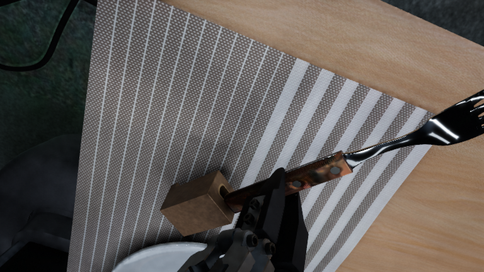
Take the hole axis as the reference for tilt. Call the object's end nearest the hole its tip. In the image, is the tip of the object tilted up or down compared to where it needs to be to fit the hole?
down
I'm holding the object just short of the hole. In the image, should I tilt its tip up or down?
Up
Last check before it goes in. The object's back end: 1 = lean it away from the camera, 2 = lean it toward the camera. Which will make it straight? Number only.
1
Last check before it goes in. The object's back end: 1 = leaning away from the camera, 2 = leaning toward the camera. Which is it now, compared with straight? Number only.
2
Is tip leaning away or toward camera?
away
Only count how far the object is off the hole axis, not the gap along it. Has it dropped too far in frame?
Yes
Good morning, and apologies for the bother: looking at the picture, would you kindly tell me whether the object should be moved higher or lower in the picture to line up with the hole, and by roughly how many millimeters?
Higher, by 7.2 mm
